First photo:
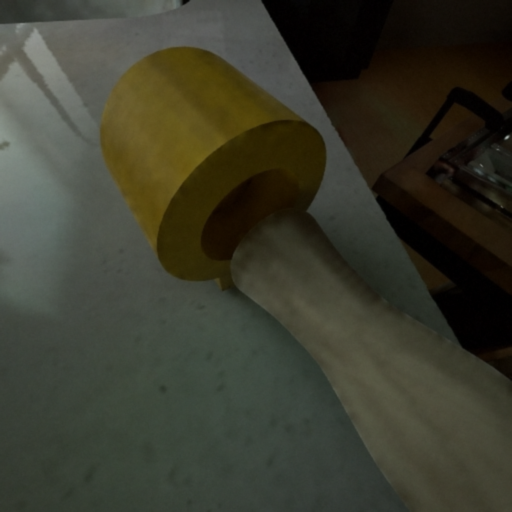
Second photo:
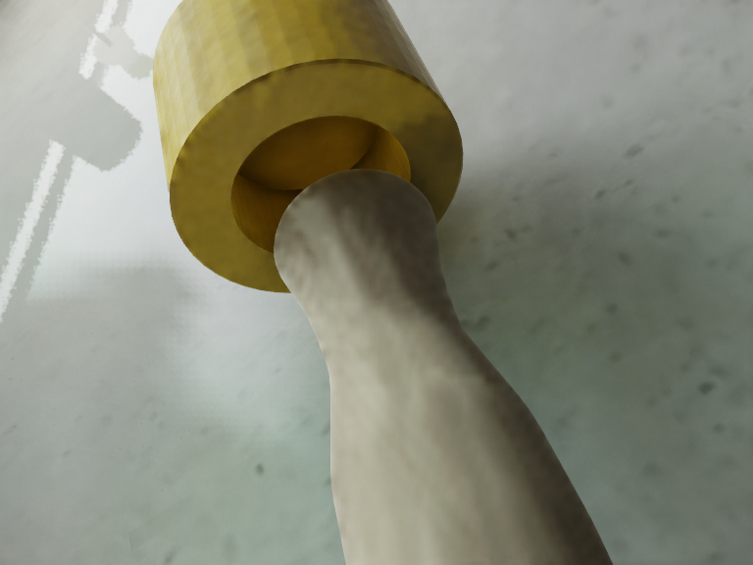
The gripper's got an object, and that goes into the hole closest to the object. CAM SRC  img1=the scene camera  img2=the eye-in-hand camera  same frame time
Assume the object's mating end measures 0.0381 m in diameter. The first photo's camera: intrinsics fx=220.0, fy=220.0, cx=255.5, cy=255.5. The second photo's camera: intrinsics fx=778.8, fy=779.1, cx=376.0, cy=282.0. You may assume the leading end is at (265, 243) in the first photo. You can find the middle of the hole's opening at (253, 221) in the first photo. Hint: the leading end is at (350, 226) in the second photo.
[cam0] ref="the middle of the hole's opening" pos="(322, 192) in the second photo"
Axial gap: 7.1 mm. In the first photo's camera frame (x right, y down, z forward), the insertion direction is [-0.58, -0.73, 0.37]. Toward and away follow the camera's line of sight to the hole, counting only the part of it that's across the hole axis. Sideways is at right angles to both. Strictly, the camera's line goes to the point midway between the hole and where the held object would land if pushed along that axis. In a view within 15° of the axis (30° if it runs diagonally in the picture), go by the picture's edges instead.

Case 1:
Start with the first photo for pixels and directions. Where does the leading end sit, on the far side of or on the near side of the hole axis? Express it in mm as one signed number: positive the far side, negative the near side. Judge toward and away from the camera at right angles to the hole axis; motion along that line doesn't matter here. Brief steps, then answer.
The first photo: leading end at (265, 243), hole at (253, 221)
The second photo: leading end at (350, 226), hole at (322, 192)
Let g be the gap along the axis, d the offset away from the first photo's camera, and s the offset to the right in the first photo
s ≈ -2.0 mm
In the first photo it looks 9.7 mm out along the axis: 0.87 g + 0.49 d + 0.01 s = 9.7
In the second photo it looks 3.6 mm across the axis (right is positive): 0.69 d + 0.72 s = 3.6
Solving: g = 7.1 mm, d = 7.3 mm
Final answer: 7.3
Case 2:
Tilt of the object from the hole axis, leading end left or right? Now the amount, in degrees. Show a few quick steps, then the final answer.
Leading end at (265, 243)
50 mm back along its center line: (373, 354)
If it were straight, that would be at (363, 359)
The difference has a component of 10.5 px right
At about 3.38 px/mm, that's 10.5 / 3.38 = 3.1 mm
Its tail end leans asin(3.1 / 50) = 4° that way, so its leading end points left
Final answer: 4° left
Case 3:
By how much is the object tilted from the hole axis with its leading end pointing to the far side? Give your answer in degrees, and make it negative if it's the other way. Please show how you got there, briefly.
If it were straight, the object would be seen about 67° from end-on
It's seen about 64° from end-on
Its tail end leans 67 - 64 = 3° to the near side, so its leading end points to the far side
Final answer: 3
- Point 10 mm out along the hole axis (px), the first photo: (269, 240)
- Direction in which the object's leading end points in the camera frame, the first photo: [-0.60, -0.67, 0.43]
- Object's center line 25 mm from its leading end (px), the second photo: (376, 298)
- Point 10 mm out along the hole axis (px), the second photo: (332, 221)
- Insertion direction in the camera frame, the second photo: [-0.26, -0.72, 0.64]
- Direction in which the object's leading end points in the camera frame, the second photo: [-0.25, -0.66, 0.71]
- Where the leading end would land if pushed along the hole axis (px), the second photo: (343, 207)
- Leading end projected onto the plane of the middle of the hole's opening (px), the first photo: (255, 231)
